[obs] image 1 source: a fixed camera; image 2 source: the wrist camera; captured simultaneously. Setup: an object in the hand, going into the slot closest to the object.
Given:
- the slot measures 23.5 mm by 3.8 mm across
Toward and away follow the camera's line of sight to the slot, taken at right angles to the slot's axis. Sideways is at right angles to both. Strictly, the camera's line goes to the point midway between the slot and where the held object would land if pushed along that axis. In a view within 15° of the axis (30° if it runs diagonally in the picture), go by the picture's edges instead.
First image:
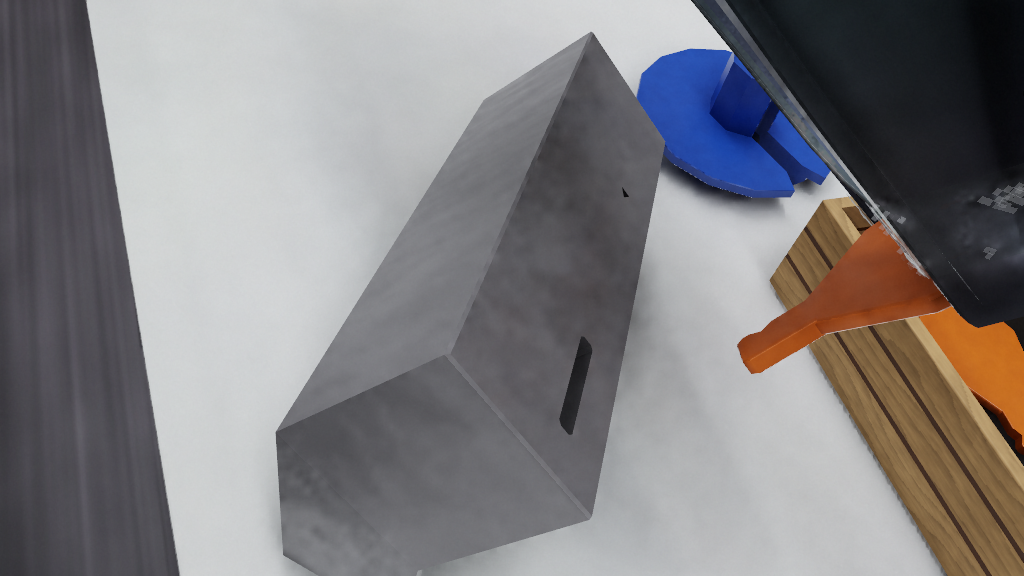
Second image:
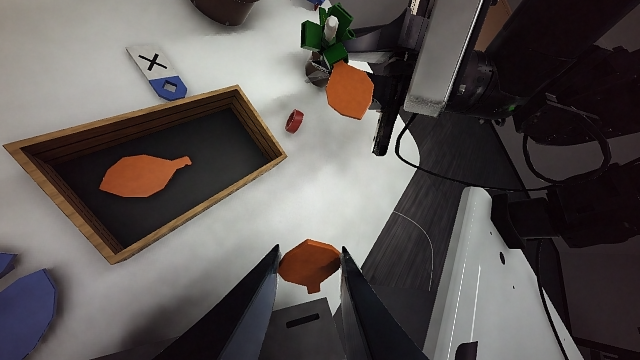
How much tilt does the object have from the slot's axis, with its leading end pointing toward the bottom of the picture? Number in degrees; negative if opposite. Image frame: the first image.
10

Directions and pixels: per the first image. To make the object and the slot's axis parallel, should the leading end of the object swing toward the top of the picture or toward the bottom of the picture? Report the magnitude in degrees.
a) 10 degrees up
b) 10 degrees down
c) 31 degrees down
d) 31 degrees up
a

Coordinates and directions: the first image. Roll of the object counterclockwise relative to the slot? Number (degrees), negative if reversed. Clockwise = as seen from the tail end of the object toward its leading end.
-7

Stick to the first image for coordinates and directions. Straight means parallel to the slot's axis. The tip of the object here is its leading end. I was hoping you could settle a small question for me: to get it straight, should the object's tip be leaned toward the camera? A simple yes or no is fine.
No

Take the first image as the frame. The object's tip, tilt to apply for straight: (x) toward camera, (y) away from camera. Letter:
y

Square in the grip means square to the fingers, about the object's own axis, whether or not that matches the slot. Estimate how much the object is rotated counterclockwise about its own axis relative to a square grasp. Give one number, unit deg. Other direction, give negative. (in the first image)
12

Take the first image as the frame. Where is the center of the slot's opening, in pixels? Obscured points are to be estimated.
[576, 382]

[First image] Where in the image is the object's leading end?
[743, 359]

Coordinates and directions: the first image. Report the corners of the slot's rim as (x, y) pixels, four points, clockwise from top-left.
[581, 333], [593, 348], [571, 437], [558, 422]

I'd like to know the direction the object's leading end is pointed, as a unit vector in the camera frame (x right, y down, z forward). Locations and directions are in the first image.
[-0.79, 0.54, 0.29]

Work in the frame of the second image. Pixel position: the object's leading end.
[314, 290]

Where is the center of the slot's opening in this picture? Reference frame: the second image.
[303, 320]

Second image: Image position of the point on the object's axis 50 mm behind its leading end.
[308, 250]

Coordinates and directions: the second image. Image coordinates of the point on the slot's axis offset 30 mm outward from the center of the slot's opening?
[311, 300]

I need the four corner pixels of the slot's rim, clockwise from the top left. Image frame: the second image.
[285, 322], [318, 312], [319, 318], [286, 328]

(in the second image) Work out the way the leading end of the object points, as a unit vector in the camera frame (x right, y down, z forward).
[0.03, 0.75, 0.66]

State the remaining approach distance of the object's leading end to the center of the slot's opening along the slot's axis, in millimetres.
29.1 mm

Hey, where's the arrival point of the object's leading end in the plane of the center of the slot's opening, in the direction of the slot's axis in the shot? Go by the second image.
[305, 310]

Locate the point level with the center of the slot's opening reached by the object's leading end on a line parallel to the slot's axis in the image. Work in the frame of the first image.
[590, 416]
